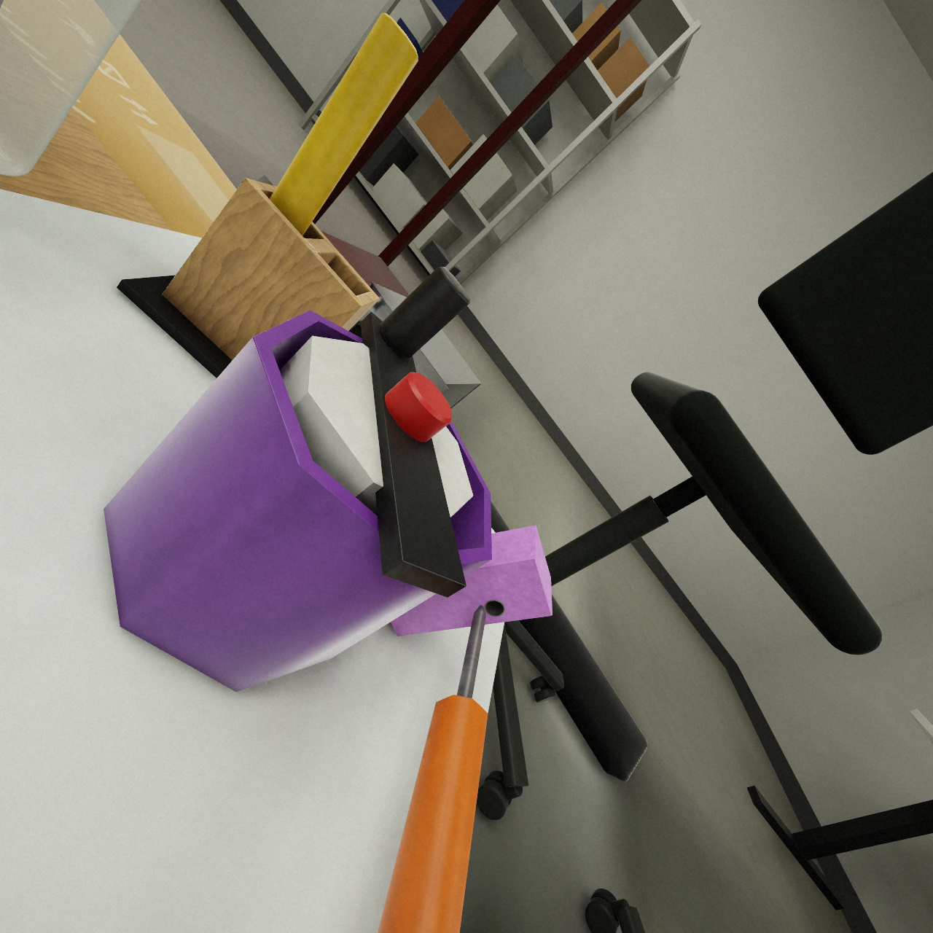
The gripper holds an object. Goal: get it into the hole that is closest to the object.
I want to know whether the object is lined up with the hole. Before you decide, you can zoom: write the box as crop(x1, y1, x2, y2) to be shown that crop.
crop(420, 560, 520, 660)
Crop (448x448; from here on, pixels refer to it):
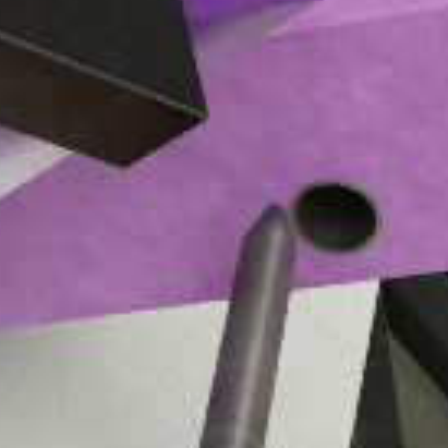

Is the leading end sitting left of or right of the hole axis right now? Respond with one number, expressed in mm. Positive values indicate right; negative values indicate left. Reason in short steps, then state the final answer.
Leading end at (276, 209), hole at (335, 217)
Gap along the axis ≈ 2.5 mm
Pushed straight in, it lands at (280, 190)
Its miss has a component of 58.8 px left
Scale that way ≈ 11.05 px/mm
Offset = 58.8 / 11.05 = 5.3 mm
Answer: -5.3

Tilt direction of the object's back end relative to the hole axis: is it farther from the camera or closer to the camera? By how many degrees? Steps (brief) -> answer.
If it were straight, the object would be seen about 40° from end-on
It's seen about 44° from end-on
Its back end leans 44 - 40 = 4° farther from the camera, so its leading end points closer to the camera
Answer: 4° farther

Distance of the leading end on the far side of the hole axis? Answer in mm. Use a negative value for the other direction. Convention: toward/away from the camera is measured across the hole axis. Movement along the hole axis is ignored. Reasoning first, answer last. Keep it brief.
Leading end at (276, 209), hole at (335, 217)
Gap along the axis ≈ 2.5 mm
Pushed straight in, it lands at (280, 190)
Its miss has a component of 15.1 px closer to the camera
Scale that way ≈ 8.82 px/mm
Offset = 15.1 / 8.82 = 1.7 mm
Answer: -1.7

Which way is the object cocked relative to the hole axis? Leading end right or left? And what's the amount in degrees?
0°
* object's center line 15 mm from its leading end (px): (252, 339)
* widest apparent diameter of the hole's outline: 82 px
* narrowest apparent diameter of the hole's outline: 65 px
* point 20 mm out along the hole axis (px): (310, 382)
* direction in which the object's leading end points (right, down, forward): [0.17, -0.42, 0.89]
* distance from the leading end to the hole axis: 5.6 mm
